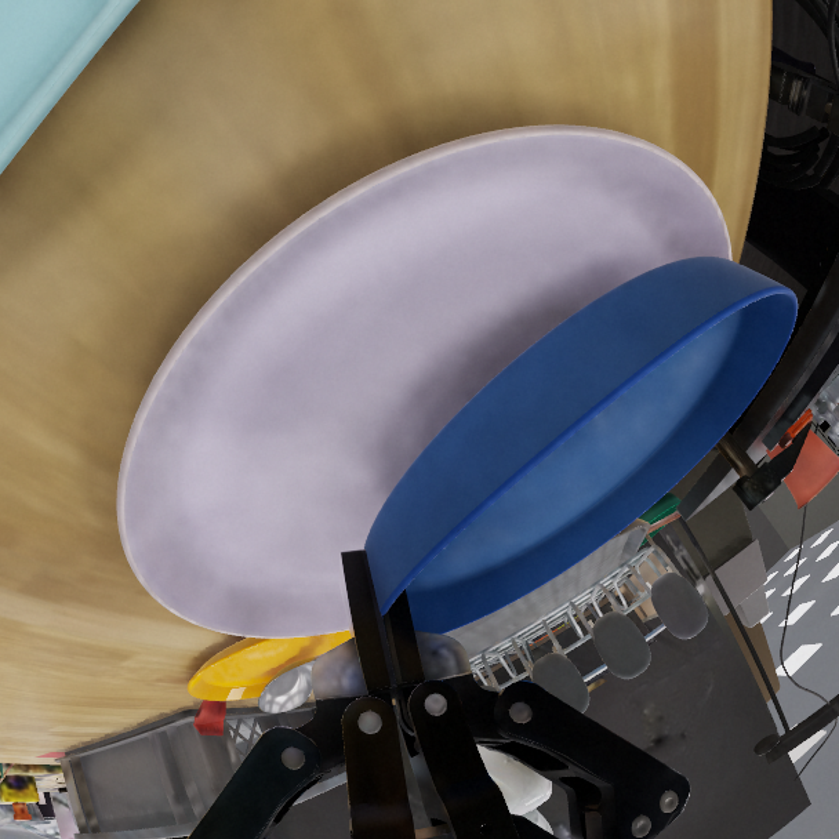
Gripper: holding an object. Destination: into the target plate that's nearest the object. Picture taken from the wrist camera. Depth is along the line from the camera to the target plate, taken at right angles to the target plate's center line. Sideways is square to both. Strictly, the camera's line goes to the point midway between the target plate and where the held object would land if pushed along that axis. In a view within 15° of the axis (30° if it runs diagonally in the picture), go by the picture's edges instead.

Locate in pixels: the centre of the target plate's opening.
(491, 485)
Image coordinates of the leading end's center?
(578, 456)
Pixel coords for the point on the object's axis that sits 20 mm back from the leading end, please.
(610, 498)
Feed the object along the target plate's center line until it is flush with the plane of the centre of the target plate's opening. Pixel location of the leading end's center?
(564, 439)
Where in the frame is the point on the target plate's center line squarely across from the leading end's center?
(503, 503)
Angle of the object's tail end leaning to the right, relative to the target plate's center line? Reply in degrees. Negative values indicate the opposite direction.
1
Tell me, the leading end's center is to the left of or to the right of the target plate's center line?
right
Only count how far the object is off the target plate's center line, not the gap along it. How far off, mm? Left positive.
-32.0 mm
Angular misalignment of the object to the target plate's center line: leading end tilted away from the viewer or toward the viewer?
toward
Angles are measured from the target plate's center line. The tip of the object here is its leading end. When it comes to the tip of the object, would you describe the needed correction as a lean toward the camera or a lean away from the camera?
Away
